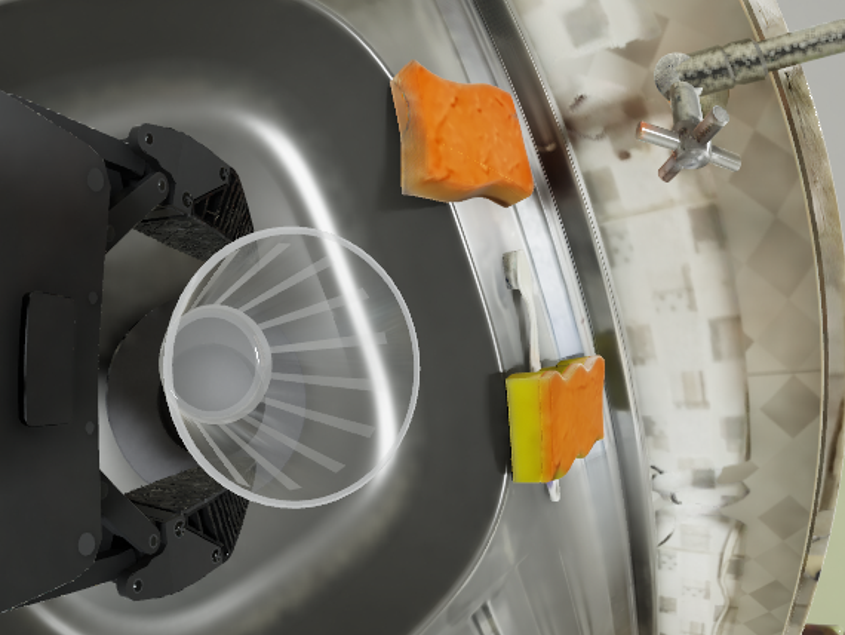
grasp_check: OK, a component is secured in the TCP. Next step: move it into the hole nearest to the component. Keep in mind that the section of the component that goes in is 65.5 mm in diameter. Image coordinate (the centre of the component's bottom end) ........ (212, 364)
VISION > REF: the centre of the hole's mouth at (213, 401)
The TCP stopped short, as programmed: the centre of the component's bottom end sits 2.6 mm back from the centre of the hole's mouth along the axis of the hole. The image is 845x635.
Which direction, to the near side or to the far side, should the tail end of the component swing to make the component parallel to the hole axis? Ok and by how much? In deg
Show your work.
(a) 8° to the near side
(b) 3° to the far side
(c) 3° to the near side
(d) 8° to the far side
If it were straight, the component would be seen about 16° from end-on
It's seen about 13° from end-on
Its tail end leans 16 - 13 = 3° to the near side, so its leading end points to the far side
=> b
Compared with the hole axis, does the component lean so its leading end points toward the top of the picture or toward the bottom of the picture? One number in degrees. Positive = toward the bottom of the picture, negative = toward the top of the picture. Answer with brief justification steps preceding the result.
Leading end at (212, 364)
50 mm back along its center line: (236, 365)
If it were straight, that would be at (241, 364)
The difference has a component of 1.3 px toward the bottom of the picture
At about 2.14 px/mm, that's 1.3 / 2.14 = 0.6 mm
Its tail end leans asin(0.6 / 50) = 1° that way, so its leading end points toward the top of the picture
=> -1
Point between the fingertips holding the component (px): (257, 365)
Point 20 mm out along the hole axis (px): (223, 404)
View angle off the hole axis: 17°
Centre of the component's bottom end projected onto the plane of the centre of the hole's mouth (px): (211, 364)
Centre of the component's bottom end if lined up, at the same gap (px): (214, 401)
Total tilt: 3°
